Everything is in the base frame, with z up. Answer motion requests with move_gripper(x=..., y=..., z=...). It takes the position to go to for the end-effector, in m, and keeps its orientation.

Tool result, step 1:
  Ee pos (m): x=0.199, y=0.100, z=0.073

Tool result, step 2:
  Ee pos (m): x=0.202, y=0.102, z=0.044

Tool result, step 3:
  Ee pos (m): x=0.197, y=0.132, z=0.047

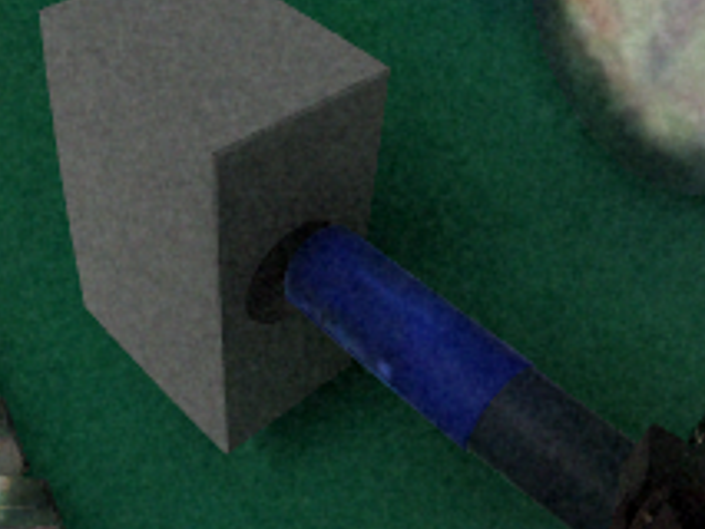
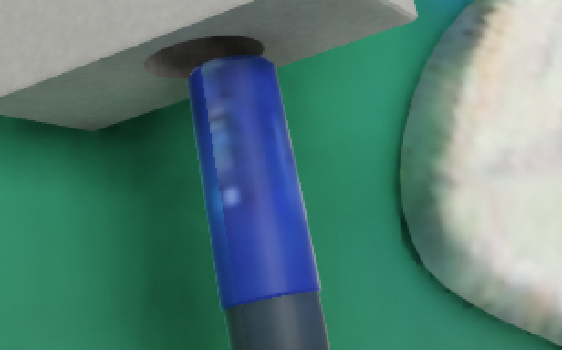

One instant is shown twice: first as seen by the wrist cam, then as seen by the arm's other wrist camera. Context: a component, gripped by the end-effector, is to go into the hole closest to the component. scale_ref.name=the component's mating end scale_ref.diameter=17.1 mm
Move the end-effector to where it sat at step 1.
move_gripper(x=0.199, y=0.100, z=0.073)
